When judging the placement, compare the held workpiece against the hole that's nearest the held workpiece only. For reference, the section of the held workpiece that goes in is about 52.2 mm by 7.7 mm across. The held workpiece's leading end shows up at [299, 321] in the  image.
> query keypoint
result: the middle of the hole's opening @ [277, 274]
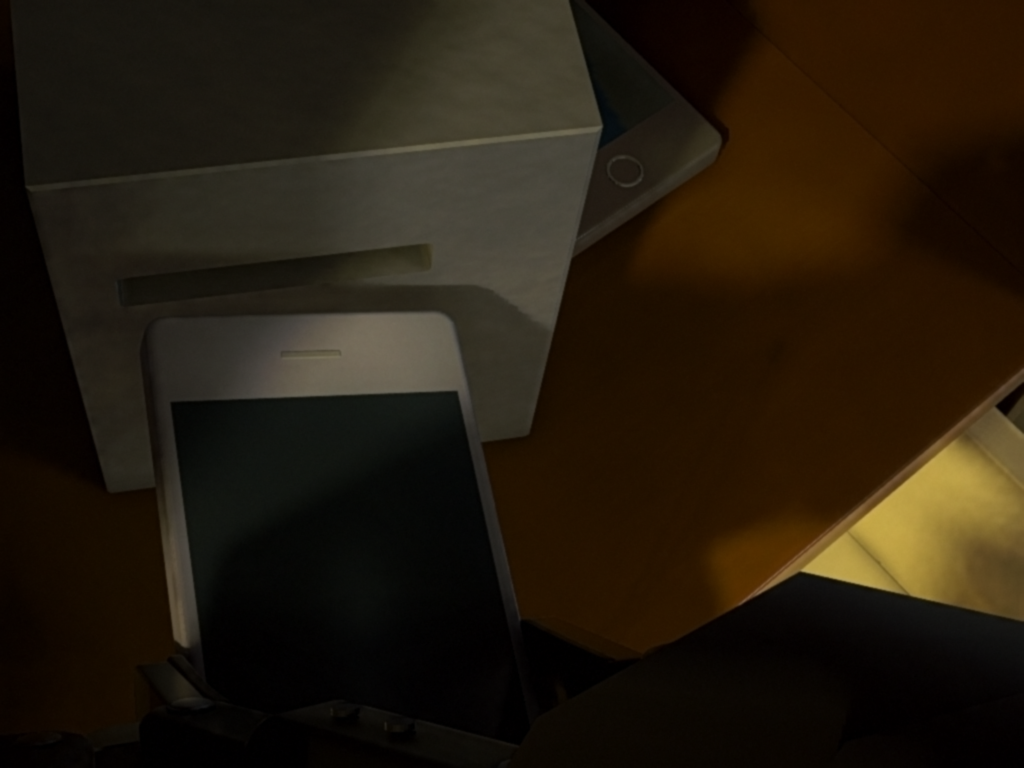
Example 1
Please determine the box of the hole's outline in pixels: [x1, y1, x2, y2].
[114, 242, 433, 307]
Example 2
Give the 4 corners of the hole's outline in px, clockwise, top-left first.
[114, 279], [433, 242], [430, 270], [120, 307]
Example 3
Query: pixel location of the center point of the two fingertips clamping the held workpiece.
[348, 697]
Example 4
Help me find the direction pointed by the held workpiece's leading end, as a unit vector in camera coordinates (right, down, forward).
[-0.21, -0.87, 0.45]
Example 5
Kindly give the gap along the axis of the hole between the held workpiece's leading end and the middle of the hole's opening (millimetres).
11.9 mm
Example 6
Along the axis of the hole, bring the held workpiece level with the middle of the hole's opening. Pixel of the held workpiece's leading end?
[290, 261]
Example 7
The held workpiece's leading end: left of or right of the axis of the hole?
Right
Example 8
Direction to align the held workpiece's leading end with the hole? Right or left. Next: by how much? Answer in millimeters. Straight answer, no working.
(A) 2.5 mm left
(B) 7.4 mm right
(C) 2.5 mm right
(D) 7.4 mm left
A
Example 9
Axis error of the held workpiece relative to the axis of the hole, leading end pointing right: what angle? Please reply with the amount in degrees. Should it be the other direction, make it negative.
-1
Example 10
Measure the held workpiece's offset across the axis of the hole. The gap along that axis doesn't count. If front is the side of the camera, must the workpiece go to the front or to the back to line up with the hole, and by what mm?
To the back, 3.8 mm.
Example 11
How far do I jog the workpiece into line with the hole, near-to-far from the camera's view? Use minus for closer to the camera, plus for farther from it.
+3.8 mm
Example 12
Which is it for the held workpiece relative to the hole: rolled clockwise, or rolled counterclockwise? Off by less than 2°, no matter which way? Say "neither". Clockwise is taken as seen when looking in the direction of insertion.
Clockwise
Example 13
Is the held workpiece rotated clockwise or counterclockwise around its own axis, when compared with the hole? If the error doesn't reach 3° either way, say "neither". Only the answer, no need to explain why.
Clockwise
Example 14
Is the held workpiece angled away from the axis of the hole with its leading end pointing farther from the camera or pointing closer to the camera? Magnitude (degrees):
0°
